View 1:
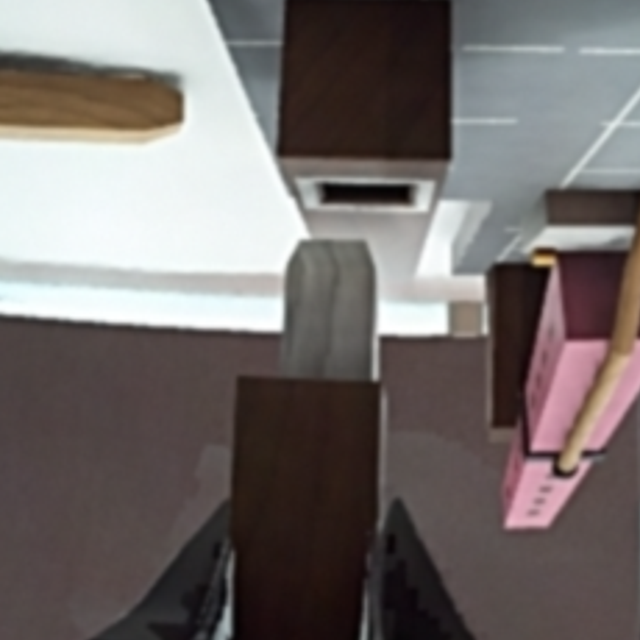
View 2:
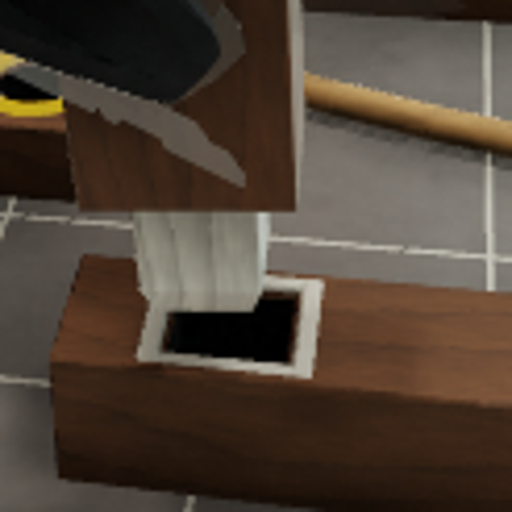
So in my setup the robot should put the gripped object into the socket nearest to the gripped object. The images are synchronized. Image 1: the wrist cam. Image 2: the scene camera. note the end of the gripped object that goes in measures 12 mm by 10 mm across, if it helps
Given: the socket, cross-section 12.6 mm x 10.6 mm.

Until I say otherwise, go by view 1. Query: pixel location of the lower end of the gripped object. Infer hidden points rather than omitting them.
[335, 249]
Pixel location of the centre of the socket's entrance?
[365, 195]
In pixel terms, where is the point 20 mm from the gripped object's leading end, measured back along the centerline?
[329, 422]
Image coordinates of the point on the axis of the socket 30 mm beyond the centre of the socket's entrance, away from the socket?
[360, 449]
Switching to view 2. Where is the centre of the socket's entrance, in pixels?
[232, 319]
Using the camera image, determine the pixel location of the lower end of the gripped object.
[207, 287]
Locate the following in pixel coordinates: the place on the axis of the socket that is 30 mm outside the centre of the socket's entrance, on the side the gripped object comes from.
[238, 76]
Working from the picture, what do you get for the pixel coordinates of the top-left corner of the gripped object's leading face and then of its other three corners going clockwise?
[161, 260], [263, 261], [256, 315], [151, 313]
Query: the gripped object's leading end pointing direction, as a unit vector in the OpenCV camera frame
[0.12, 0.79, 0.61]
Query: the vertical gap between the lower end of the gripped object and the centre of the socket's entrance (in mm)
6.9
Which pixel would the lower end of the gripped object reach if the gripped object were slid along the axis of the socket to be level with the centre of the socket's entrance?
[207, 337]
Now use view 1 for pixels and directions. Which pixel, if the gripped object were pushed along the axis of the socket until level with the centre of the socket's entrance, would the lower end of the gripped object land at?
[337, 191]
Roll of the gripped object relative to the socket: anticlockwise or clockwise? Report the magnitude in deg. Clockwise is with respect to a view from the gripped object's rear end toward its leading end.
2° anticlockwise
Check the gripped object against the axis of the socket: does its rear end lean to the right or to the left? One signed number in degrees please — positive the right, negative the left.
-1
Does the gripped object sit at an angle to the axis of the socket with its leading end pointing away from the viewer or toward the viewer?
Away
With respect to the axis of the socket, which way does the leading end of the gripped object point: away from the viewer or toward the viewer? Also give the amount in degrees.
4° away
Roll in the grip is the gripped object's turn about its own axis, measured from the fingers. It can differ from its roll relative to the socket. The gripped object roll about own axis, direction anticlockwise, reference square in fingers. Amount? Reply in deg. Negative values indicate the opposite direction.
0
